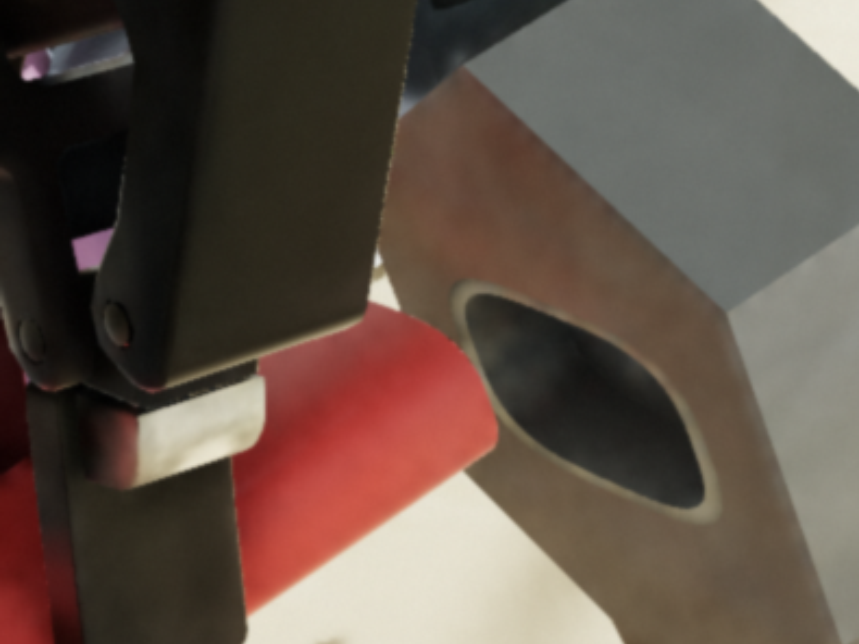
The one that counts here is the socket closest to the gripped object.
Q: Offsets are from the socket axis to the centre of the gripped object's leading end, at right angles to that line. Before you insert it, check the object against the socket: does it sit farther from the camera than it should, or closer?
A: Closer
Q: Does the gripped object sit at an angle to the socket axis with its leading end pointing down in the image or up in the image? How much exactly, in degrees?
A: up, 2°
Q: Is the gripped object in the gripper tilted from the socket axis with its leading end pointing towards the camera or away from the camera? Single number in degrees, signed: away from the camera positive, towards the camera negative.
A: 4
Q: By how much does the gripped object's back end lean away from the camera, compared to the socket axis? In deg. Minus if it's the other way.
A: -4
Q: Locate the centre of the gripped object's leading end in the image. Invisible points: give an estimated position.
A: (388, 362)
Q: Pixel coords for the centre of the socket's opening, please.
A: (581, 399)
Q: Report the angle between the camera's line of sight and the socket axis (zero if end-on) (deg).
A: 67°
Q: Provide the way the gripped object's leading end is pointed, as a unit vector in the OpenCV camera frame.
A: [0.71, -0.51, 0.48]
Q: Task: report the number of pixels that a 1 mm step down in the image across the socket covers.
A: 8.1
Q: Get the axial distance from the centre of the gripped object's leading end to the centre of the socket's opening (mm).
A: 21 mm
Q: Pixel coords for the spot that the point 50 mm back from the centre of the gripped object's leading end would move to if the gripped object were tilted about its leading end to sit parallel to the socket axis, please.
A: (52, 579)
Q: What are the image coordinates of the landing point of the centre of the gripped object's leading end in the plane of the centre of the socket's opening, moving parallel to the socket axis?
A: (520, 277)
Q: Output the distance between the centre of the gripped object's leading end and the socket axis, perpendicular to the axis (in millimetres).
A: 17 mm
